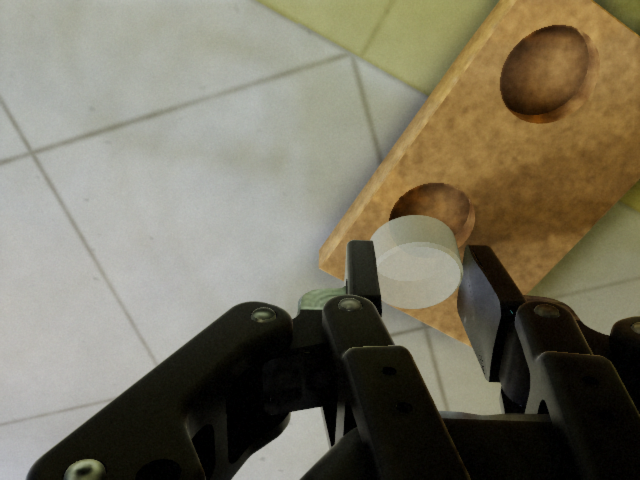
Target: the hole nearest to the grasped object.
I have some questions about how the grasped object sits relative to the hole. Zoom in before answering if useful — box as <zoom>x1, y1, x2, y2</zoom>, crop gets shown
<zoom>320, 130, 530, 340</zoom>
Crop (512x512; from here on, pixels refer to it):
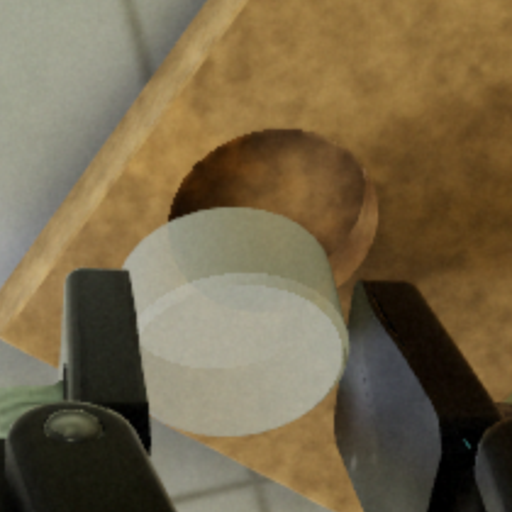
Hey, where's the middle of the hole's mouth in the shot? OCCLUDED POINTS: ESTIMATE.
(272, 224)
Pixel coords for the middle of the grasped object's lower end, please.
(223, 291)
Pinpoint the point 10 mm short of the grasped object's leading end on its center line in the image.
(232, 347)
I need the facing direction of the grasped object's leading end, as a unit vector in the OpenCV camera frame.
[0.01, -0.65, 0.76]
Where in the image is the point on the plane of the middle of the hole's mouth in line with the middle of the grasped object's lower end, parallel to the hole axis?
(210, 240)
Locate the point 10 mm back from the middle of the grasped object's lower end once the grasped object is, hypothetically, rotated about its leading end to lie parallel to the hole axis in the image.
(234, 335)
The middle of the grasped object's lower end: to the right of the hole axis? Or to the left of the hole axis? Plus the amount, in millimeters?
left, 8.4 mm
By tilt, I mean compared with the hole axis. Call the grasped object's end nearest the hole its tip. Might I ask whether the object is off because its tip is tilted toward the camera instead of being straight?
Yes
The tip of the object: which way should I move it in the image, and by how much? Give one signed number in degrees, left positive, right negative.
3°
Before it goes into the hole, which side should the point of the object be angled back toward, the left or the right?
It should be angled back toward the left.
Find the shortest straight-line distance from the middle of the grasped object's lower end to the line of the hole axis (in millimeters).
8.4 mm
